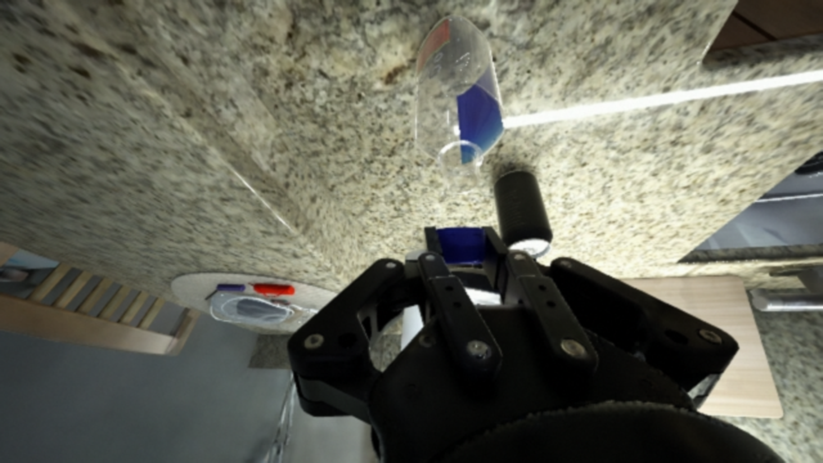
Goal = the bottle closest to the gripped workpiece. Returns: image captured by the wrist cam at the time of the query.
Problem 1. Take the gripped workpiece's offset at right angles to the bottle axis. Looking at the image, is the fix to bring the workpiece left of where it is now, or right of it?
The fix is to bring it right.

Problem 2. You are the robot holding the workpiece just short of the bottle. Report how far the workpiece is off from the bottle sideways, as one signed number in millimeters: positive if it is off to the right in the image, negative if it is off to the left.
-3.4 mm

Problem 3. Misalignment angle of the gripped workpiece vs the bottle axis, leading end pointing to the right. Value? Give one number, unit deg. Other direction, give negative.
2

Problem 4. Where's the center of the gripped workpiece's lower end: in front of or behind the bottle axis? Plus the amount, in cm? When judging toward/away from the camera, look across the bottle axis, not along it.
Behind, 0.16 cm

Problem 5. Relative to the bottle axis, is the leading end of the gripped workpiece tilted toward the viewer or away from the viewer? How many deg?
Toward, 26°
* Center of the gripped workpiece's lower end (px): x=459, y=230
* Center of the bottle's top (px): x=461, y=181
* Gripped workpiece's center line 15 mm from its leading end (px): x=459, y=255
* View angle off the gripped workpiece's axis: 83°
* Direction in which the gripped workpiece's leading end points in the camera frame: [0.00, -0.99, 0.12]
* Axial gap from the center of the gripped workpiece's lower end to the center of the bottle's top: 3.76 cm
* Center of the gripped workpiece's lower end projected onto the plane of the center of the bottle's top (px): x=456, y=183
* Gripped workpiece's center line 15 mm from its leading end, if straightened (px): x=460, y=252
